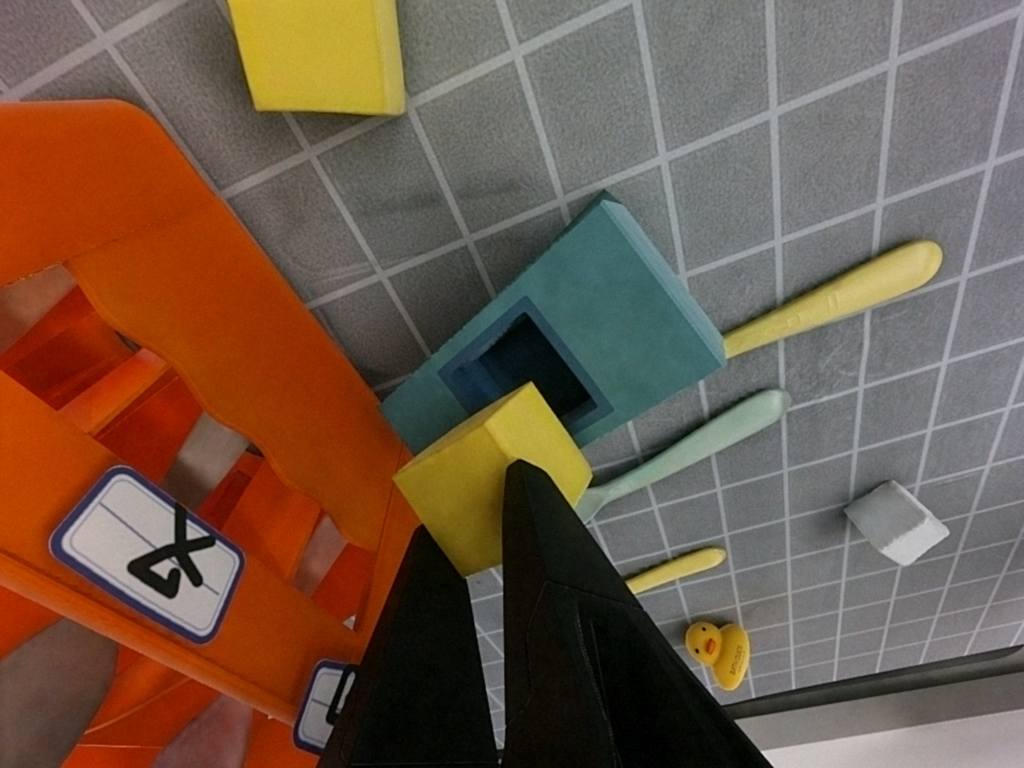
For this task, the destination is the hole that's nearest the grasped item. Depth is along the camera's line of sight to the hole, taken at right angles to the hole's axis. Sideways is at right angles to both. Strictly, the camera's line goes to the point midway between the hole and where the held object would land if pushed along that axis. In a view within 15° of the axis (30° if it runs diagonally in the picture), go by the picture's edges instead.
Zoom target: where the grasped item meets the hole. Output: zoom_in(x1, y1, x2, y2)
zoom_in(320, 230, 760, 670)
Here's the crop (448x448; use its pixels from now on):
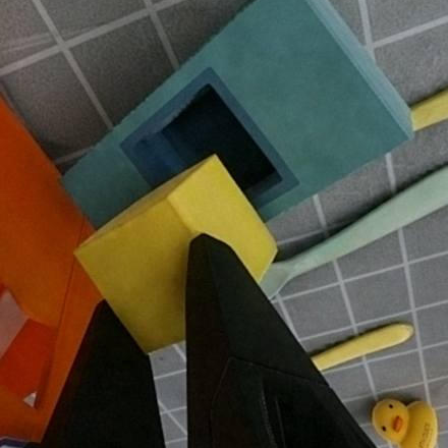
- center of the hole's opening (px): (202, 162)
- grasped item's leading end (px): (203, 223)
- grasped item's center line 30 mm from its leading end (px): (162, 276)
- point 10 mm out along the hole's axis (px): (189, 174)
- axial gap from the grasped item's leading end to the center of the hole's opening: 4.5 mm
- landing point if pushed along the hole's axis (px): (209, 216)
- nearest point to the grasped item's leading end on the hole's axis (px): (197, 167)
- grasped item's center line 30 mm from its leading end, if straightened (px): (160, 275)
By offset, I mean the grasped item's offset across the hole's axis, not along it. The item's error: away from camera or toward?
Away from the camera.
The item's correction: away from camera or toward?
Toward the camera.
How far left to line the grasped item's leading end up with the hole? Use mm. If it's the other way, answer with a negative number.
13.3
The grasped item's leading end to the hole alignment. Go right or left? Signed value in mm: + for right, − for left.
-13.3
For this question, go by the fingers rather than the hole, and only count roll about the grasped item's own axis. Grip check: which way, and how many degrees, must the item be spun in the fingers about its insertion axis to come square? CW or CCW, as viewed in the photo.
CCW 6°
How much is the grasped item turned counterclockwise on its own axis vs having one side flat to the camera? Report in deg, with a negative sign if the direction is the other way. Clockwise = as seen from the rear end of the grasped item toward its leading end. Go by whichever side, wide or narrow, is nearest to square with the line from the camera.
-20
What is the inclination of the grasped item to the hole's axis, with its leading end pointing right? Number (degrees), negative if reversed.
-1
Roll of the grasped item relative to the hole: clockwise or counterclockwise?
clockwise
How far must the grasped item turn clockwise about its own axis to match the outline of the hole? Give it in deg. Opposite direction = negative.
-4
